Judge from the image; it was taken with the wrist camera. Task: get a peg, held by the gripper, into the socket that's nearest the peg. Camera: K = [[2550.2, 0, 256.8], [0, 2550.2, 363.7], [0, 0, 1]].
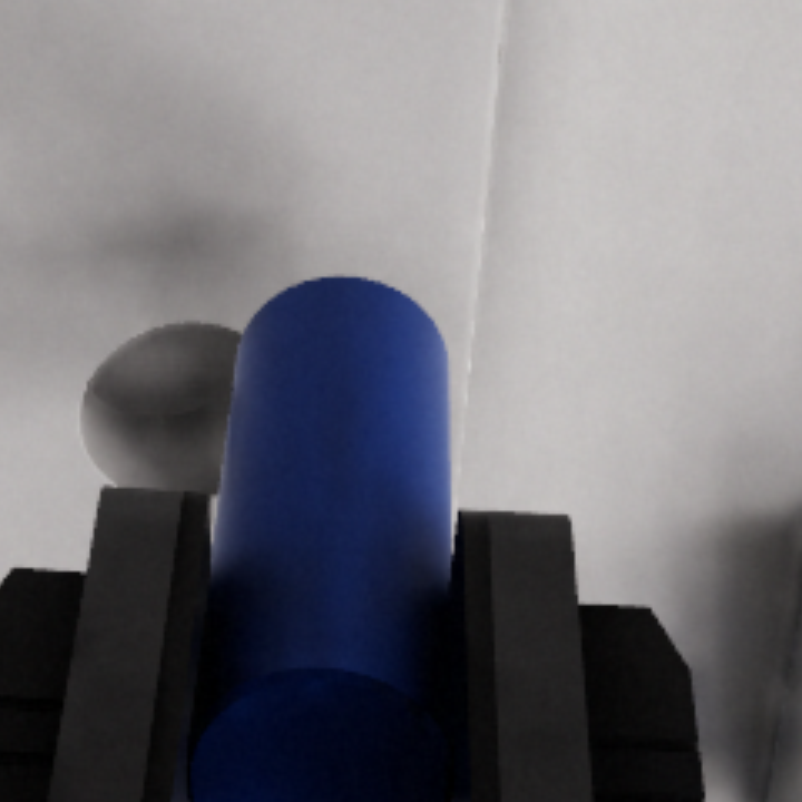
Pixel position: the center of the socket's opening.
[184, 414]

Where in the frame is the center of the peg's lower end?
[342, 367]

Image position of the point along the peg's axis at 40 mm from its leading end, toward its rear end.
[323, 689]

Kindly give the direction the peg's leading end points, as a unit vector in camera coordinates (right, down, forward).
[0.06, -0.50, 0.87]

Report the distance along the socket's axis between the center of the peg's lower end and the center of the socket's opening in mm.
11.9 mm

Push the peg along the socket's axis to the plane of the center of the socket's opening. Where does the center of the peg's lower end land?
[315, 291]

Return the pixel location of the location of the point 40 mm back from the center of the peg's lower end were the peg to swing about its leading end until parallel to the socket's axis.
[460, 690]

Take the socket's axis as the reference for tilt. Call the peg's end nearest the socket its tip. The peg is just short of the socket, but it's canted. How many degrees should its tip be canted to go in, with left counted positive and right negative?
+12°

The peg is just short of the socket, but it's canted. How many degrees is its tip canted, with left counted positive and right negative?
-12°

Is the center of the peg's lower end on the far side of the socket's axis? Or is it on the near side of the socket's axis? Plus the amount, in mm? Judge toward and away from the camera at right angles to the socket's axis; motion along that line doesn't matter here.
Near side, 7.4 mm

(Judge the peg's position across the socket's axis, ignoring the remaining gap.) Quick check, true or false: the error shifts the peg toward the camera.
True

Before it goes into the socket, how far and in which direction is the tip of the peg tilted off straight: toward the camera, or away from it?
4° away from the camera

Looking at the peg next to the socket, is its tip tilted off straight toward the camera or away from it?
Its tip is tilted off away from the camera.
